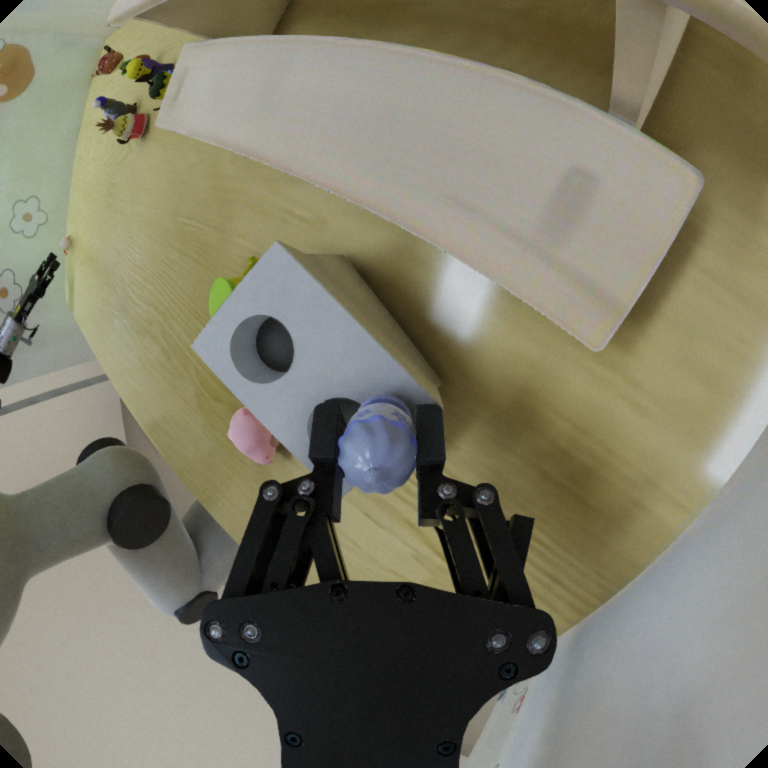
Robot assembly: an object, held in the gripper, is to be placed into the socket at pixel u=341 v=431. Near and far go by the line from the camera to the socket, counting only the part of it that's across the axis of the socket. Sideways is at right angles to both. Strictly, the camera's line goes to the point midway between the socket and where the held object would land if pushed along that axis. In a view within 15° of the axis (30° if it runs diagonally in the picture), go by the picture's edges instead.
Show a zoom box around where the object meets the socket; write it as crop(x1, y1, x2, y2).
crop(300, 290, 580, 570)
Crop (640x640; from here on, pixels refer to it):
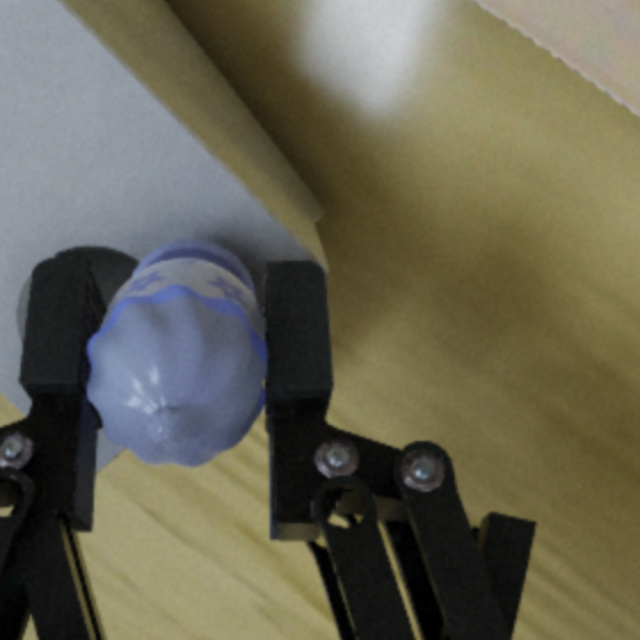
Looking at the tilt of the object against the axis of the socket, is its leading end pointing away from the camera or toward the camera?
Toward
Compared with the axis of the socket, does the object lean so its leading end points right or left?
Left
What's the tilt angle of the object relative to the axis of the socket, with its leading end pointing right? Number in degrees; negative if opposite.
-2
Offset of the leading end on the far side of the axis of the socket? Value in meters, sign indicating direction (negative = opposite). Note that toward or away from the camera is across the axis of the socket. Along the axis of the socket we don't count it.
-0.012
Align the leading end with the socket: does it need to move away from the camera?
Yes
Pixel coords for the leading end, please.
(191, 298)
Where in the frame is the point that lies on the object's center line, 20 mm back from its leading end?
(181, 352)
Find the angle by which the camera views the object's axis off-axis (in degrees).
22
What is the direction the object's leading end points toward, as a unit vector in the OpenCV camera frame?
[0.07, -0.27, 0.96]
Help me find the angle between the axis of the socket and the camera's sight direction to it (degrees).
22
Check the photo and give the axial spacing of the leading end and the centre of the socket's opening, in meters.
0.003
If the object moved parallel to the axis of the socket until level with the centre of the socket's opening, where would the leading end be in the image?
(193, 292)
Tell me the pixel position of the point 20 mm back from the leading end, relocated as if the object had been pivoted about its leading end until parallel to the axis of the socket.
(180, 342)
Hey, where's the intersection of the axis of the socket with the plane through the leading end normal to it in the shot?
(91, 329)
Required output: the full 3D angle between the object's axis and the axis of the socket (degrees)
4
